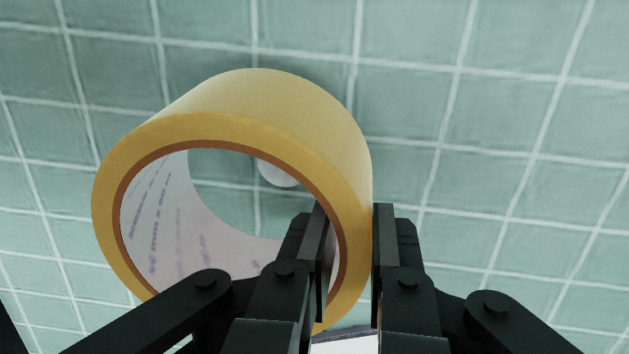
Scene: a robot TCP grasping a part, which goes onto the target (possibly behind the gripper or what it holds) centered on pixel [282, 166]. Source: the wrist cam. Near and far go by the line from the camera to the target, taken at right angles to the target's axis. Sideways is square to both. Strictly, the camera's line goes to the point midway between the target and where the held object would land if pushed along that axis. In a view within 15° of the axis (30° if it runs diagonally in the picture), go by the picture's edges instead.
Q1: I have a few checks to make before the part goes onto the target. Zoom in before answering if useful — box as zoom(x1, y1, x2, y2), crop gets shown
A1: zoom(70, 4, 420, 354)
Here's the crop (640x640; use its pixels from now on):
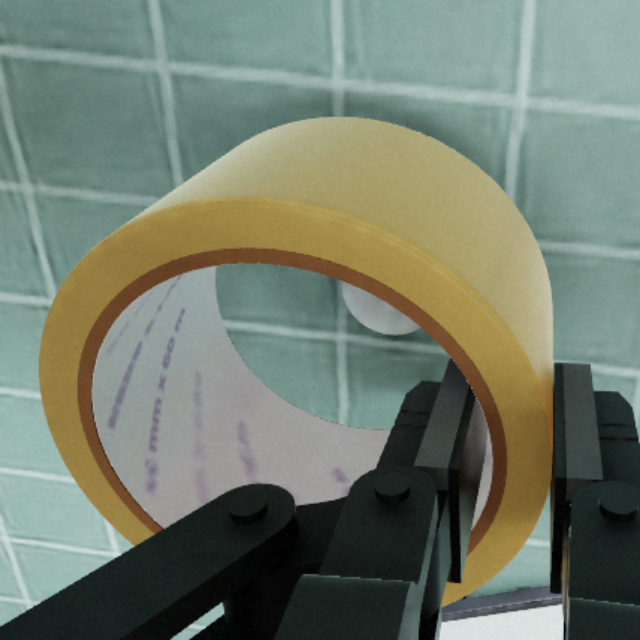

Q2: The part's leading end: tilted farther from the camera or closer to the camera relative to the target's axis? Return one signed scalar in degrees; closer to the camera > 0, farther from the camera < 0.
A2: -0.5

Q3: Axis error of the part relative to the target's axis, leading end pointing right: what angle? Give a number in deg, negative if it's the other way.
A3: 0.9
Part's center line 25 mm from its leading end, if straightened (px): (333, 365)
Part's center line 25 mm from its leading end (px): (332, 363)

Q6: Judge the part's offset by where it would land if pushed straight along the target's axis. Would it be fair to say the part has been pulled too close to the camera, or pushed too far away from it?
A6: pulled

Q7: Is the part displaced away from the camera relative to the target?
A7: No
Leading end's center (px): (359, 309)
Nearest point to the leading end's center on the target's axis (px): (368, 347)

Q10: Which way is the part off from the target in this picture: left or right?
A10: left

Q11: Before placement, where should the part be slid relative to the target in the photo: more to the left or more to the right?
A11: It should be slid more to the right.
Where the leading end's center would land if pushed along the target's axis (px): (381, 261)
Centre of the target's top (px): (388, 296)
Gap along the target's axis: 27.7 mm
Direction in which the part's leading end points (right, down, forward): [0.13, -0.48, 0.87]
